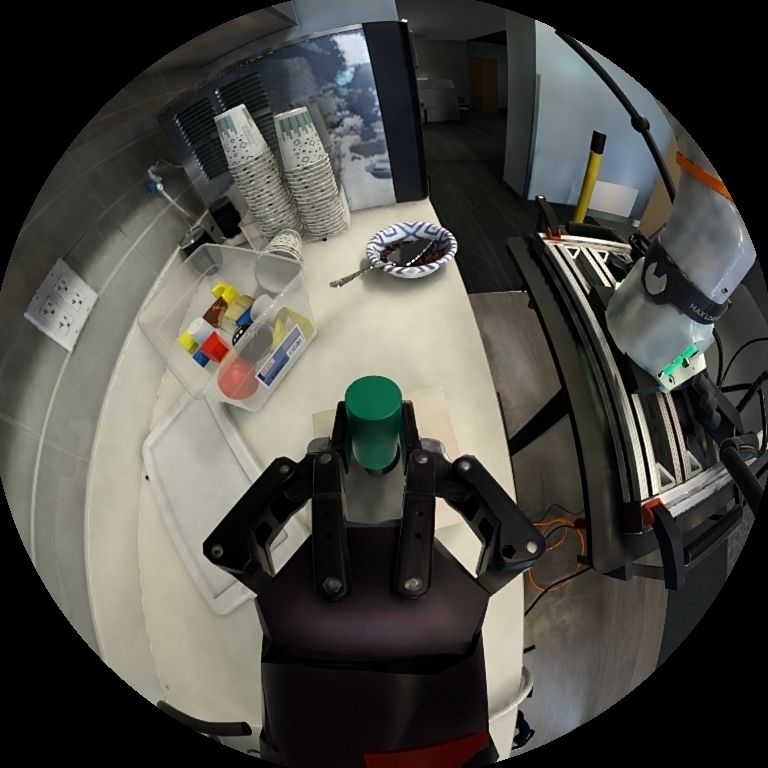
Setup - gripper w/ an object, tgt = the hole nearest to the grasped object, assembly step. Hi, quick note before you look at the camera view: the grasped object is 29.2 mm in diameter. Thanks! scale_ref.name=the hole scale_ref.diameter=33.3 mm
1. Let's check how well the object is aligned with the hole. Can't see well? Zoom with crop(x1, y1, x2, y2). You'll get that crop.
crop(290, 390, 430, 530)
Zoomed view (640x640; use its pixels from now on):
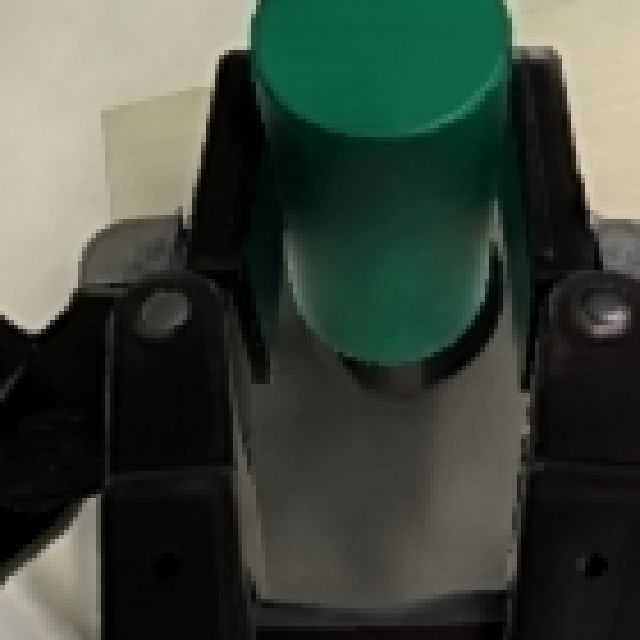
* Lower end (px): (389, 276)
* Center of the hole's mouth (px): (398, 287)
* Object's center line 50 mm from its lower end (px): (382, 86)
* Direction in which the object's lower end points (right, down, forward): [-0.01, 0.65, 0.76]
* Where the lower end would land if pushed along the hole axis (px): (398, 287)

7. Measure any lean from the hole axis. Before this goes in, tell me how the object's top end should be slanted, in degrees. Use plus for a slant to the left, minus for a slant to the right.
+9°

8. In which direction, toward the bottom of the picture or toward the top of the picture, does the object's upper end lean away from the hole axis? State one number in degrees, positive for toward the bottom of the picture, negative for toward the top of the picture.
-14

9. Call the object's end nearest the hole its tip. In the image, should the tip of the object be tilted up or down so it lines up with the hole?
up

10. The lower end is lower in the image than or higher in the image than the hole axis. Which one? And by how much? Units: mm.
0.0 mm
